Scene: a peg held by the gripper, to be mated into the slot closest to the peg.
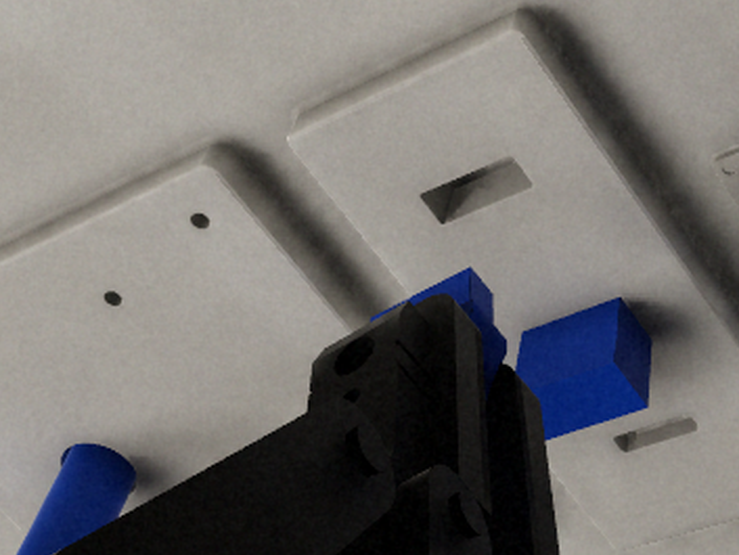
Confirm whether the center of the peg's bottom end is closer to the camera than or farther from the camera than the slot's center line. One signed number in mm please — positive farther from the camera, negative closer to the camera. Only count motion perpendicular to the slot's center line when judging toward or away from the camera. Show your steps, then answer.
Leading end at (431, 306), slot at (476, 191)
Gap along the axis ≈ 34.6 mm
Pushed straight in, it lands at (467, 168)
Its miss has a component of 19.8 px closer to the camera
Scale that way ≈ 4.51 px/mm
Offset = 19.8 / 4.51 = 4.4 mm
So: -4.4

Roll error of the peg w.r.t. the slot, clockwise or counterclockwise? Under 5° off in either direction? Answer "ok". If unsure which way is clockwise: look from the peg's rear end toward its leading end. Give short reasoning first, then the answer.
Across its leading end, its midline runs from (381, 331) to (482, 280)
Matched to the slot, that would run from (381, 331) to (482, 280)
So it's rolled about 0°
So: ok

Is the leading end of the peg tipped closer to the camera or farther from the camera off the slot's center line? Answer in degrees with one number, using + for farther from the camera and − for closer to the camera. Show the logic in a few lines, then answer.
Leading end at (431, 306)
10 mm back along its center line: (429, 351)
If it were straight, that would be at (418, 353)
The difference has a component of 4.6 px closer to the camera
At about 4.9 px/mm, that's 4.6 / 4.9 = 0.9 mm
Its rear end leans asin(0.9 / 10) = 5° that way, so its leading end points farther from the camera
So: +5

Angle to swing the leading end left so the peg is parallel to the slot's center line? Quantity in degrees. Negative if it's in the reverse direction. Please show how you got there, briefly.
Leading end at (431, 306)
10 mm back along its center line: (429, 351)
If it were straight, that would be at (418, 353)
The difference has a component of 9.3 px right
At about 6.89 px/mm, that's 9.3 / 6.89 = 1.3 mm
Its rear end leans asin(1.3 / 10) = 7° that way, so its leading end points left
So: -7
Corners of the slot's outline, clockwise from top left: (418, 195), (511, 155), (534, 187), (442, 225)
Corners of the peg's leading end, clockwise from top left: (369, 318), (470, 266), (493, 294), (393, 345)
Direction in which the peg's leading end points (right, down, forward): [0.03, -0.46, 0.89]
